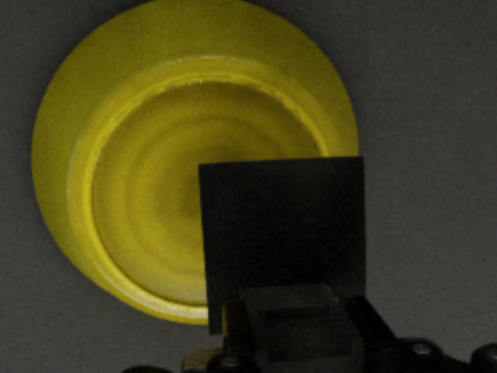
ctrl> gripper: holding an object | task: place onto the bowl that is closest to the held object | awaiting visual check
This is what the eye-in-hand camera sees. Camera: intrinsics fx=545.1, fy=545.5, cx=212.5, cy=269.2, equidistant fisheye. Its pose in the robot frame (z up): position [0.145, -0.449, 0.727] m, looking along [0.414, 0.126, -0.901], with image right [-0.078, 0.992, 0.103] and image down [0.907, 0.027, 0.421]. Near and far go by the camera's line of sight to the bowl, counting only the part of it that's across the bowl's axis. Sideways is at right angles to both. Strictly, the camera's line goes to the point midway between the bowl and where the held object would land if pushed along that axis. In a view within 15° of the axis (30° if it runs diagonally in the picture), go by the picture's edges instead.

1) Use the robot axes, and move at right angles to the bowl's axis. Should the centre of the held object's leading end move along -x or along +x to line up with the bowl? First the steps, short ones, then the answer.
Move right ≈ -18.6 mm, along [-0.49, 0.87, 0.00]
Move farther from the camera ≈ -13.1 mm, along [0.87, 0.49, 0.00]
x: -18.6 × -0.49 + -13.1 × 0.87 = -2.3 mm
So: -x
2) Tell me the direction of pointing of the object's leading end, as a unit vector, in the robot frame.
[0.12, 0.08, -0.99]
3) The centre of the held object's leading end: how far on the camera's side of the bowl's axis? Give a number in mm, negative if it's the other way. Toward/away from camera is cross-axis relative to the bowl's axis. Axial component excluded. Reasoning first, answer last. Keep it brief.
Leading end at (284, 243), bowl at (210, 200)
Gap along the axis ≈ 40.0 mm
Pushed straight on, it lands at (263, 207)
Its miss has a component of 29.3 px farther from the camera
Scale that way ≈ 2.23 px/mm
Offset = 29.3 / 2.23 = 13.1 mm
So: -13.1
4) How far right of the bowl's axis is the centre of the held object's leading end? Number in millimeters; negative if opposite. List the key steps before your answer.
Leading end at (284, 243), bowl at (210, 200)
Gap along the axis ≈ 40.0 mm
Pushed straight on, it lands at (263, 207)
Its miss has a component of 44.2 px right
Scale that way ≈ 2.37 px/mm
Offset = 44.2 / 2.37 = 18.6 mm
So: 18.6
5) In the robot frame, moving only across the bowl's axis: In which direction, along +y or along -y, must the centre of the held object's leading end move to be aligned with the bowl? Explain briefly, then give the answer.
Move right ≈ -18.6 mm, along [-0.49, 0.87, 0.00]
Move farther from the camera ≈ -13.1 mm, along [0.87, 0.49, 0.00]
y: -18.6 × 0.87 + -13.1 × 0.49 = -22.6 mm
So: -y
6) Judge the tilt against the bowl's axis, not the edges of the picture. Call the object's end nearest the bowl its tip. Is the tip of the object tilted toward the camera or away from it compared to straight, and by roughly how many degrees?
Away from the camera, 8°
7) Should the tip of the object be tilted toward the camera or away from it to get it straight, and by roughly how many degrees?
Toward the camera, 8°
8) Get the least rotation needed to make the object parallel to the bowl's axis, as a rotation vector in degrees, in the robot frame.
[-5, 7, 0]
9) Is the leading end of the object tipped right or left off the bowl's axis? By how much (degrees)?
Right, 1°
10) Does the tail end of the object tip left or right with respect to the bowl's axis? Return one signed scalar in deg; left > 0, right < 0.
1
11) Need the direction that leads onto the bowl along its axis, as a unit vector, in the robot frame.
[0.00, 0.00, -1.00]
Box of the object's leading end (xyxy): [197, 155, 362, 326]
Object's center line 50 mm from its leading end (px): (313, 292)
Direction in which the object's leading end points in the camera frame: [-0.03, -0.31, 0.95]
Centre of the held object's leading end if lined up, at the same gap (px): (222, 234)
